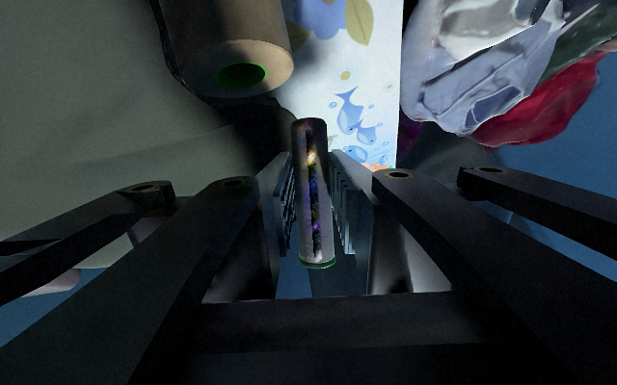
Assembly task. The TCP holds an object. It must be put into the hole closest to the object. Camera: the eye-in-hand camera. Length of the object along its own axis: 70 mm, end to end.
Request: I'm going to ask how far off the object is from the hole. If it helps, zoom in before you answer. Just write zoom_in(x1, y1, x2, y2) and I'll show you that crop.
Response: zoom_in(170, 10, 430, 270)
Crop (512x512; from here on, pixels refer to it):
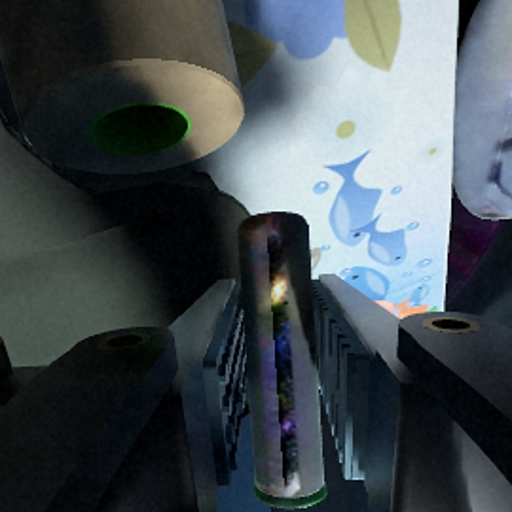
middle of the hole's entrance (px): (142, 132)
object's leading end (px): (272, 222)
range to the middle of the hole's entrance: 9.7 cm
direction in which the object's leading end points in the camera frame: [-0.05, -1.00, -0.07]
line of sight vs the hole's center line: 65°
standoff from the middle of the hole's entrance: 20 mm
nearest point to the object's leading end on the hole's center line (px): (167, 232)
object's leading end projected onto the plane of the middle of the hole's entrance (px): (253, 136)
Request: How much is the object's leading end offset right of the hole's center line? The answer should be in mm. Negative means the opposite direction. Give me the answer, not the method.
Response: 24
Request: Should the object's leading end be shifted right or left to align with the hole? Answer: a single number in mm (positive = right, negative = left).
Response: -24
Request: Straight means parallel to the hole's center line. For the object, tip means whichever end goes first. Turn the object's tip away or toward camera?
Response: toward
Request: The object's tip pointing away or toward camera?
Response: away
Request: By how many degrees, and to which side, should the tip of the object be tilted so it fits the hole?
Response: 10° to the left
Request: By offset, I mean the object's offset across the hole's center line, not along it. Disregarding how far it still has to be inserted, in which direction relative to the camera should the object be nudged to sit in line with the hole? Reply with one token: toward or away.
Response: toward
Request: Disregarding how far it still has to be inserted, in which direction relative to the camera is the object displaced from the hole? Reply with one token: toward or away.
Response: away
